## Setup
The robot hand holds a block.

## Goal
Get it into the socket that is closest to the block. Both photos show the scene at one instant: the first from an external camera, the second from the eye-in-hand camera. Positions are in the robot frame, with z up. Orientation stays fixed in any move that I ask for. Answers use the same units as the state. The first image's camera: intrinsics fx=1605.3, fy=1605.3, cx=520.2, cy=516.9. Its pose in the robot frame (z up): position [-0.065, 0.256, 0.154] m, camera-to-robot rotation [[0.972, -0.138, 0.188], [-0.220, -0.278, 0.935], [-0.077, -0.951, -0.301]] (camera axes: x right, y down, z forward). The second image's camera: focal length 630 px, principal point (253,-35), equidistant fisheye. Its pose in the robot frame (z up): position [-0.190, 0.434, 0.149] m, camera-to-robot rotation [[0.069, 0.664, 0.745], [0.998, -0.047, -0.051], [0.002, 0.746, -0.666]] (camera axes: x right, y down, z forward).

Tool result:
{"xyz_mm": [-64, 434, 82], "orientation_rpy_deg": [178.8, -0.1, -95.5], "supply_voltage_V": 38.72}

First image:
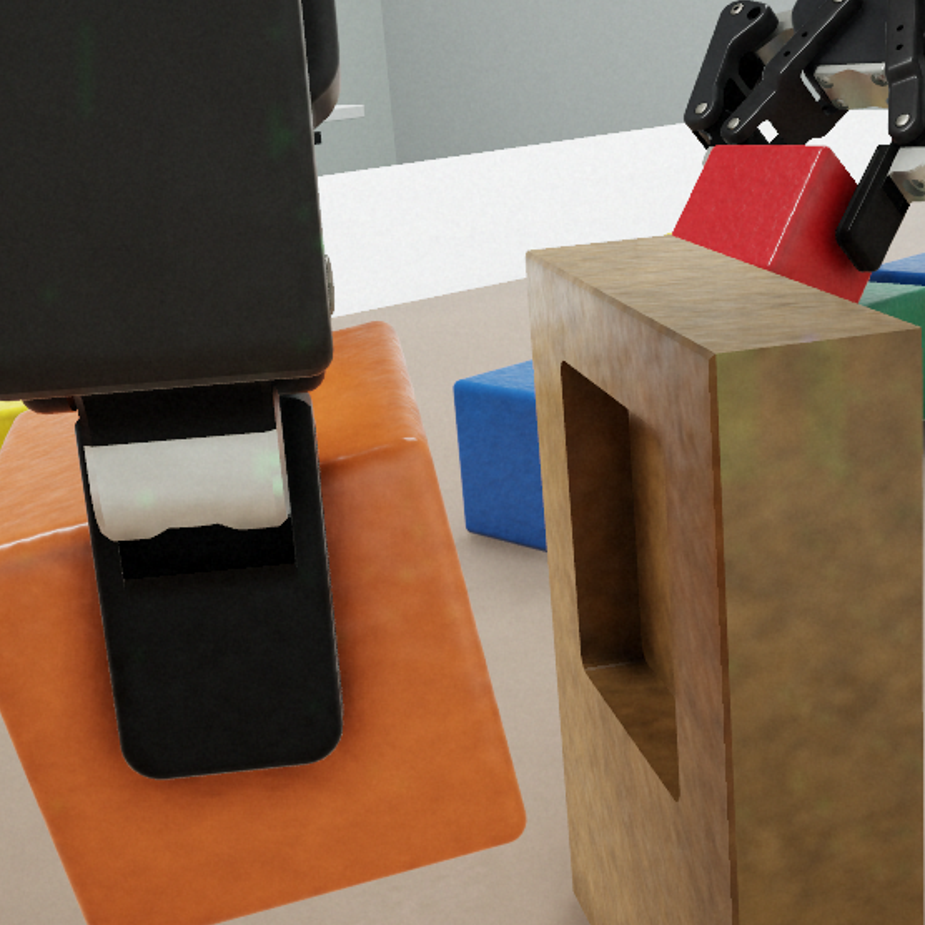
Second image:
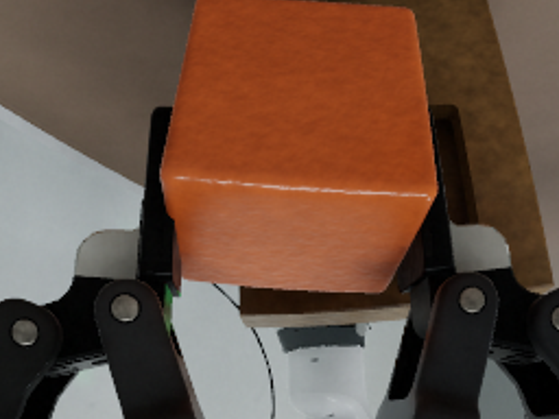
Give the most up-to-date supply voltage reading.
38.72 V
